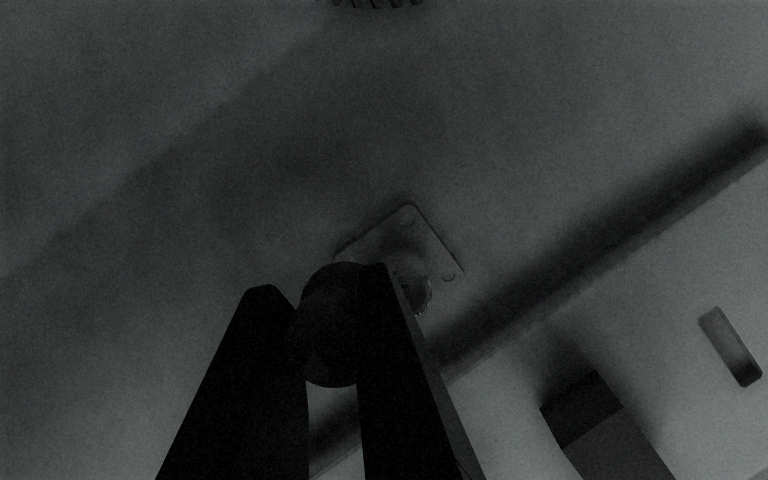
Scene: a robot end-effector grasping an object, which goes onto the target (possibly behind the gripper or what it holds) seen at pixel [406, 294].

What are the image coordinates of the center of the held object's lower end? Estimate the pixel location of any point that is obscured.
(349, 303)

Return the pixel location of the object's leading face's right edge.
(394, 299)

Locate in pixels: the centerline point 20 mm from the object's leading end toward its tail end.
(320, 365)

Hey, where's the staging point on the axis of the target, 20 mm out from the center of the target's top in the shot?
(419, 336)

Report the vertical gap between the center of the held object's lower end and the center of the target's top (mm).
2.4 mm

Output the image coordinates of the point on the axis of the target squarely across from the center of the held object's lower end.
(408, 298)

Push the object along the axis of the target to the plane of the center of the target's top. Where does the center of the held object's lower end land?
(348, 298)

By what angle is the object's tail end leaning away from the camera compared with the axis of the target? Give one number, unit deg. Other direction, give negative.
+6

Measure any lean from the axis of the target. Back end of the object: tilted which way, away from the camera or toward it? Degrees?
Away from the camera, 6°
